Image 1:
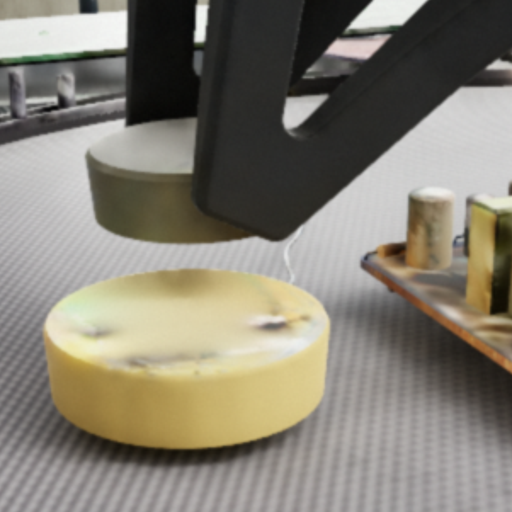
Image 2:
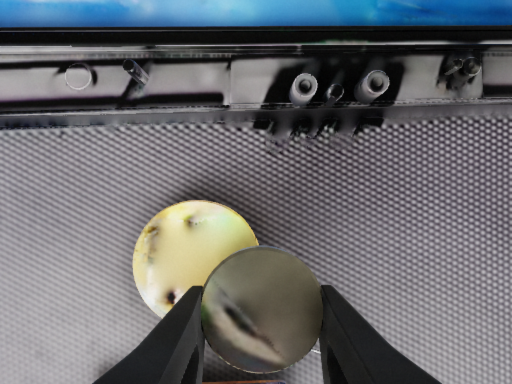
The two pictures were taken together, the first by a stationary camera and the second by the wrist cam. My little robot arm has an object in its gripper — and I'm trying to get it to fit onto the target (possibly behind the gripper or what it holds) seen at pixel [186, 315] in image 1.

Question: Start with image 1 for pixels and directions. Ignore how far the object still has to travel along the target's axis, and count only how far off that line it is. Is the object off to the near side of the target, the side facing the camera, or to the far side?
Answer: far

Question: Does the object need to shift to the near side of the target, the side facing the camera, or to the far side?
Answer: near

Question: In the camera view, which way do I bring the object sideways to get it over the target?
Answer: To the left

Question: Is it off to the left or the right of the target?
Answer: right
